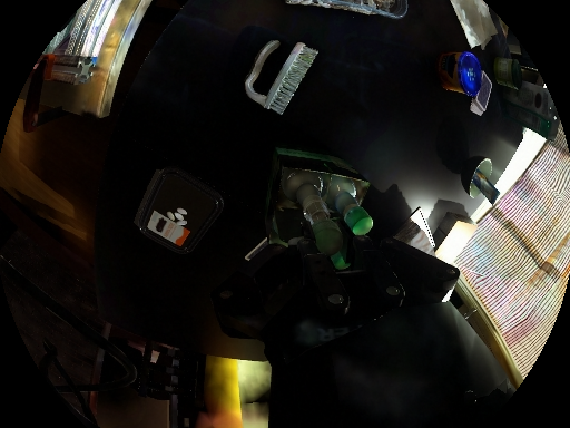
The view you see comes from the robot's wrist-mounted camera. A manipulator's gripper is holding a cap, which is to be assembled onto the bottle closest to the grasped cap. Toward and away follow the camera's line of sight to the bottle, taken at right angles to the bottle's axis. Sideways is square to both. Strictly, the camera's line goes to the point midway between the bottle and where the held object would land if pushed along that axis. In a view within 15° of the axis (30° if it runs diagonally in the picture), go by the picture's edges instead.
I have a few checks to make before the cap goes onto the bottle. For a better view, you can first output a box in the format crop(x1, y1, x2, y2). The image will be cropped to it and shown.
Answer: crop(280, 190, 400, 310)
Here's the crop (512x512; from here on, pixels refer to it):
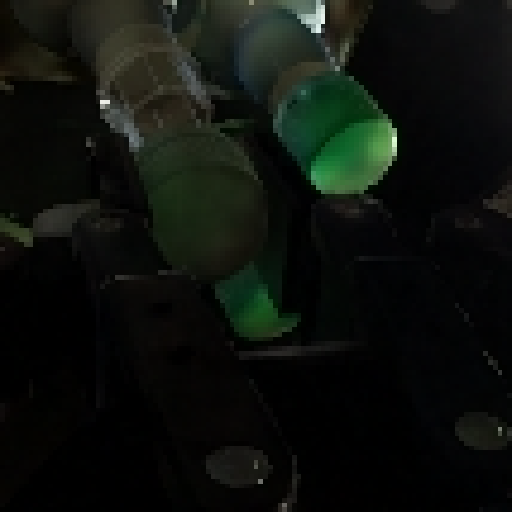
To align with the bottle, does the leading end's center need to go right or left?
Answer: Right
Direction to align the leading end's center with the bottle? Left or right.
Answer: Right
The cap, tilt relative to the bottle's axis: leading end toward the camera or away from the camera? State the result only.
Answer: Away
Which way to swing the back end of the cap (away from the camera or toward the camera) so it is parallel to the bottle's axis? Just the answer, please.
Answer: Away
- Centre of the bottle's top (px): [168, 124]
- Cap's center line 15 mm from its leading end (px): [199, 216]
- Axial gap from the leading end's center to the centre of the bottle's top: 17.8 mm
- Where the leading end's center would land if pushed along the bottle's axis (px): [159, 128]
